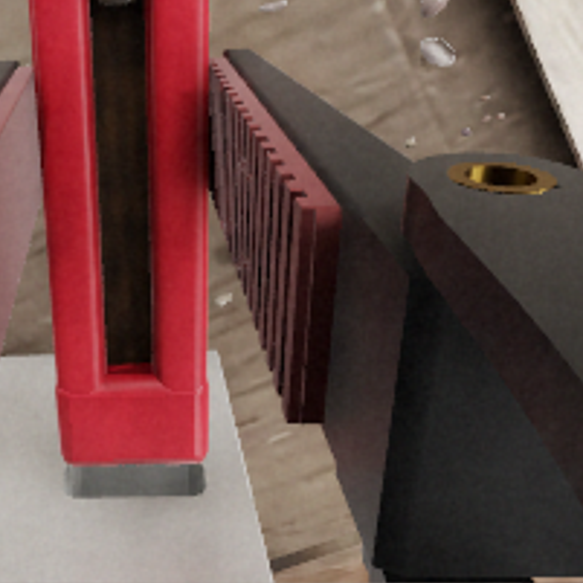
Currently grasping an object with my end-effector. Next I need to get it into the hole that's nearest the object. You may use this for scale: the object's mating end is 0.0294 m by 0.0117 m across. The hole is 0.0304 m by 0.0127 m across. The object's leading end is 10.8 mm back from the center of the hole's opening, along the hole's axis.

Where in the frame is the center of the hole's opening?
x=133, y=477
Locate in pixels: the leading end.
x=133, y=453
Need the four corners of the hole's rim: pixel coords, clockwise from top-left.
x=65, y=460, x=202, y=457, x=208, y=496, x=61, y=498
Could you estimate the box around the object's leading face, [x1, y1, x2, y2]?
[62, 435, 207, 471]
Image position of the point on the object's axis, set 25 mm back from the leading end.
x=129, y=343
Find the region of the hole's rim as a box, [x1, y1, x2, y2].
[61, 457, 208, 498]
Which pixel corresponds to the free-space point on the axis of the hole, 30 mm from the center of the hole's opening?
x=127, y=353
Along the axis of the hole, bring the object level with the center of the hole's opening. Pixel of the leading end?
x=136, y=497
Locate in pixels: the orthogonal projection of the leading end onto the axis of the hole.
x=131, y=434
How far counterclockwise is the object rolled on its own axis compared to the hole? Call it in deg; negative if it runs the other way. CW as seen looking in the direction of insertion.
1
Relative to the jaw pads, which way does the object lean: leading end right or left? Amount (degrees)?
0°
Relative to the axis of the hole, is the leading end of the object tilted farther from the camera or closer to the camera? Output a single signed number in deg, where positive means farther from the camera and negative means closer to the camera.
1
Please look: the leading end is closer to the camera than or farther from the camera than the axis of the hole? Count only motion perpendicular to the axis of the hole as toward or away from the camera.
closer
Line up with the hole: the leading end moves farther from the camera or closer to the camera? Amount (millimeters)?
6 mm farther
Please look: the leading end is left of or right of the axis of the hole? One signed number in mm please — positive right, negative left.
0
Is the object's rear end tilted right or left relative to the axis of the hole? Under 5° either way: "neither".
neither
